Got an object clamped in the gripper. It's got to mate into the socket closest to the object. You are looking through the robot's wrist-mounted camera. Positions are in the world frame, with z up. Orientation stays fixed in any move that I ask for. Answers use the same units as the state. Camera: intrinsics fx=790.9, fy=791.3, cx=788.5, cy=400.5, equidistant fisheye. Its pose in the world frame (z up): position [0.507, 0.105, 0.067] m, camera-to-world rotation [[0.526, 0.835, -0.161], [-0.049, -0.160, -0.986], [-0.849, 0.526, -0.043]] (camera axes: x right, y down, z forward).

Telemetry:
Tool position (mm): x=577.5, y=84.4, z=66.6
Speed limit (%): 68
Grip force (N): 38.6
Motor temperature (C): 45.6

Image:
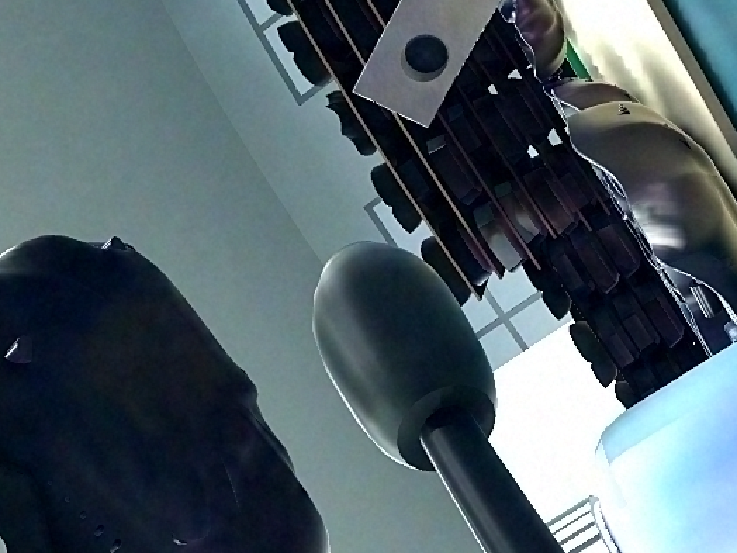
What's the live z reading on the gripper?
66.6
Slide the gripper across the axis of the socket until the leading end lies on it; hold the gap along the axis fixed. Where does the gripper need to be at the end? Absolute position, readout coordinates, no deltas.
x=577.8, y=84.1, z=69.2
